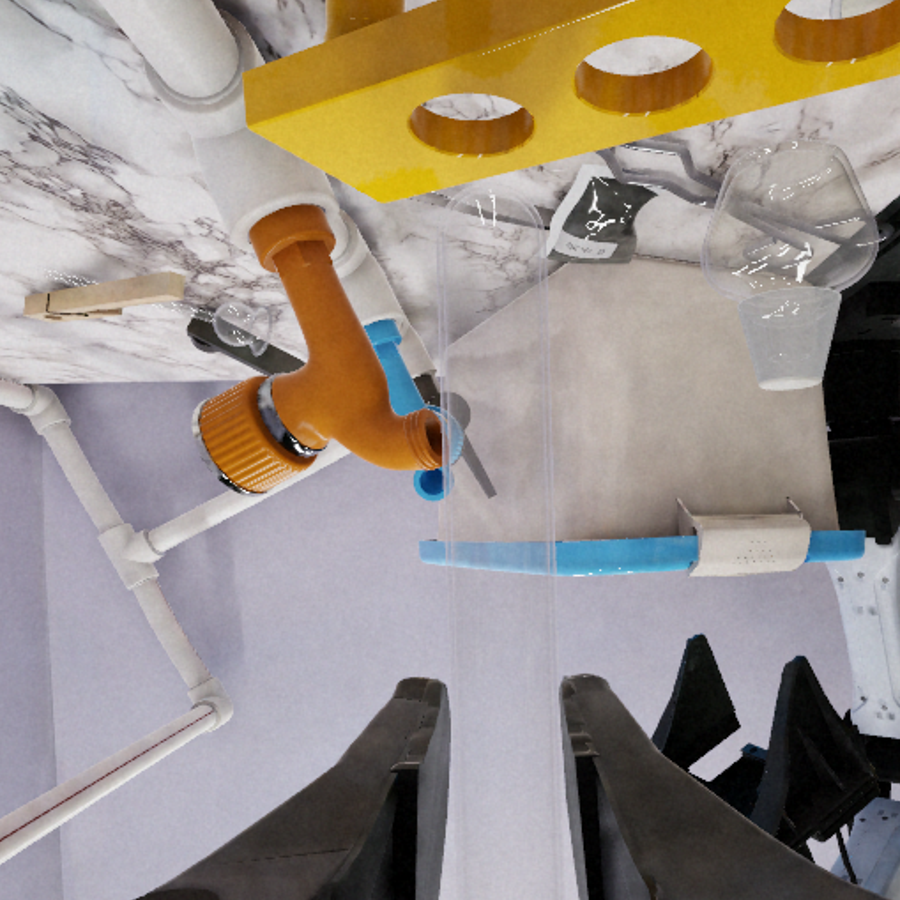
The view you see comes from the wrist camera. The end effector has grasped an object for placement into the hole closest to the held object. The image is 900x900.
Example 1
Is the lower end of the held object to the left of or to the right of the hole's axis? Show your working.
Leading end at (489, 187), hole at (472, 127)
Gap along the axis ≈ 10.5 mm
Pushed straight in, it lands at (487, 128)
Its miss has a component of 15.7 px to the right
Scale that way ≈ 5.65 px/mm
Offset = 15.7 / 5.65 = 2.8 mm
Final answer: Right

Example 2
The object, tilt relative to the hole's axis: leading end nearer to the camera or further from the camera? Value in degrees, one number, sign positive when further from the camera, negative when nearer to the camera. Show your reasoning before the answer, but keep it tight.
If it were straight, the object would be seen about 67° from end-on
It's seen about 66° from end-on
Its rear end leans 67 - 66 = 1° nearer to the camera, so its leading end points further from the camera
Final answer: 1
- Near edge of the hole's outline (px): (470, 94)
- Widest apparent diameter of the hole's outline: 124 px
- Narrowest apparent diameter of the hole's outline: 62 px
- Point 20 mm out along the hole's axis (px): (475, 241)
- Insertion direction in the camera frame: [-0.03, -1.00, -0.02]
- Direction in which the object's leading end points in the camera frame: [-0.03, -1.00, -0.01]
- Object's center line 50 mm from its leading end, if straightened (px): (497, 468)
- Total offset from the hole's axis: 2.8 mm
